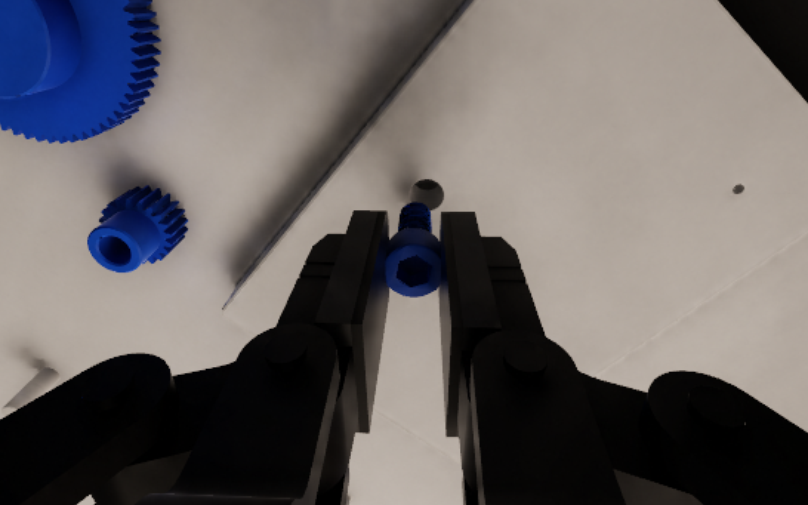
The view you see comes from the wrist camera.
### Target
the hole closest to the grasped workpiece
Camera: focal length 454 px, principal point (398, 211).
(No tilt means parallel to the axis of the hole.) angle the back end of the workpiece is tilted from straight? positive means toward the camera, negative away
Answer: +3°
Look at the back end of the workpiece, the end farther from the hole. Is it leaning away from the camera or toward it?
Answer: Toward it
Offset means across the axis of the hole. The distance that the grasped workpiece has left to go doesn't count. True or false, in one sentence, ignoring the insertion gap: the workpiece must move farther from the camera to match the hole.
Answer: False, it must not move farther from the camera.
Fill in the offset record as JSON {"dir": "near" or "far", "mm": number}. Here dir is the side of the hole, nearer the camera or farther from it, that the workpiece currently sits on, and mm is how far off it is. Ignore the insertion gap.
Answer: {"dir": "far", "mm": 3}
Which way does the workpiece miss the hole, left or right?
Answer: left
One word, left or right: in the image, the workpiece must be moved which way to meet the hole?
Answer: right
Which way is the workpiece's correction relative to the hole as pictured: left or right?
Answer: Right
